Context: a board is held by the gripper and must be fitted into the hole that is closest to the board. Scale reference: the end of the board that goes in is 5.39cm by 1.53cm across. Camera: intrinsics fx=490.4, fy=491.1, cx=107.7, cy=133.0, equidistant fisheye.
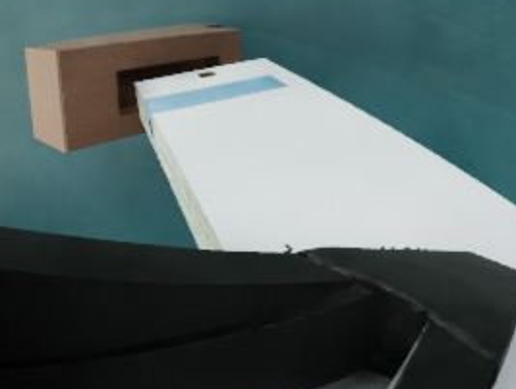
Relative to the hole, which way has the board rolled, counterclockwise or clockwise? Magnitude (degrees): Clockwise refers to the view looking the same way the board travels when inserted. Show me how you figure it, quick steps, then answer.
Across its leading end, its midline runs from (137, 100) to (265, 75)
Matched to the hole, that would run from (136, 91) to (265, 84)
So it's rolled about 8° counterclockwise
Answer: 8° counterclockwise
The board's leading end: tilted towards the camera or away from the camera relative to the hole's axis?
Away
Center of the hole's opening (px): (173, 83)
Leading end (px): (203, 87)
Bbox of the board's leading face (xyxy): [134, 57, 267, 119]
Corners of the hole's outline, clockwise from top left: (116, 71), (219, 55), (220, 93), (119, 116)
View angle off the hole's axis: 41°
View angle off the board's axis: 21°
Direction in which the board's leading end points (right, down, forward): [-0.08, -0.33, 0.94]
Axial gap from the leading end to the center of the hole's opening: 17.8 mm
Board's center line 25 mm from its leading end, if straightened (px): (250, 96)
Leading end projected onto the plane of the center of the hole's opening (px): (174, 82)
